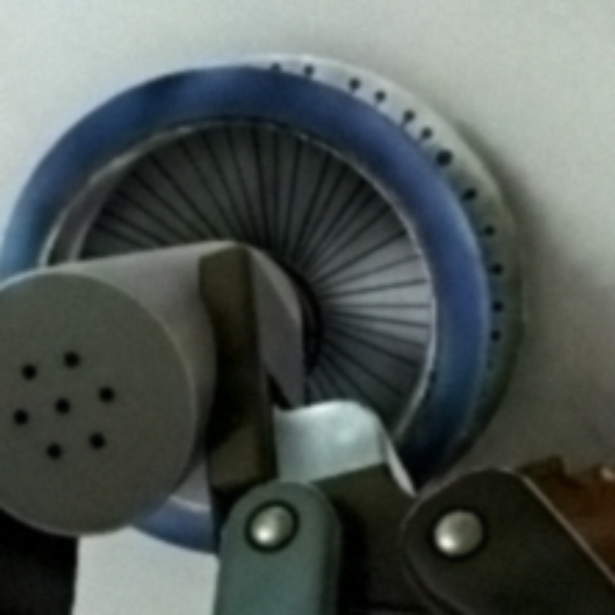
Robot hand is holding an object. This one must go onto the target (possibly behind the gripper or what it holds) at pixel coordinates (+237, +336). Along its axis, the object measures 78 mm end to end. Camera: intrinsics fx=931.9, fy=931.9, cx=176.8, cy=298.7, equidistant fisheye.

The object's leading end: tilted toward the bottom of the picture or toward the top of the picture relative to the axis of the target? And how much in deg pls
down, 6°

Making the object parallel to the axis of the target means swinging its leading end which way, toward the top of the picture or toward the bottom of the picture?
up

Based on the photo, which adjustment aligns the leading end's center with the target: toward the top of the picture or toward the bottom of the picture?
down

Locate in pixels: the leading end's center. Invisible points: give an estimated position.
[220, 323]

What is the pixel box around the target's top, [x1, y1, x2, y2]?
[166, 263, 311, 407]

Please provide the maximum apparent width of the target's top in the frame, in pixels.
149 px

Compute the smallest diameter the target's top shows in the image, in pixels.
140 px

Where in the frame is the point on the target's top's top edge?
[238, 262]

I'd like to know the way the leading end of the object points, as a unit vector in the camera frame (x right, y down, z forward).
[0.27, -0.10, 0.96]

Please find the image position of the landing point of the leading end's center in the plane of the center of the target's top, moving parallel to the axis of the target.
[227, 315]
